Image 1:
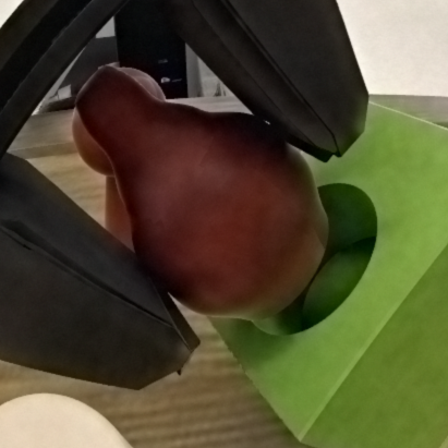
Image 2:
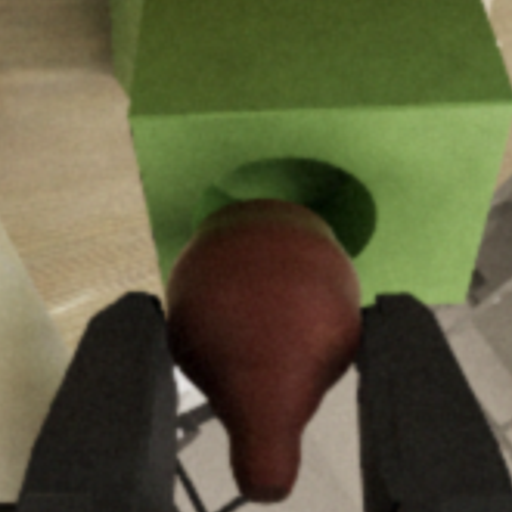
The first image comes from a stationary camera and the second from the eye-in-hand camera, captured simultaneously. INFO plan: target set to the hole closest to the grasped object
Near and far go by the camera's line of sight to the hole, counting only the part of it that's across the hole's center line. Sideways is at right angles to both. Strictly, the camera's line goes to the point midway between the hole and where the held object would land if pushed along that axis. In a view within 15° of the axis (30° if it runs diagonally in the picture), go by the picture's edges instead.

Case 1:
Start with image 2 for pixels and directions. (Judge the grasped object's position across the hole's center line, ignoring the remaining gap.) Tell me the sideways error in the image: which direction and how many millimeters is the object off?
Left, 4.0 mm
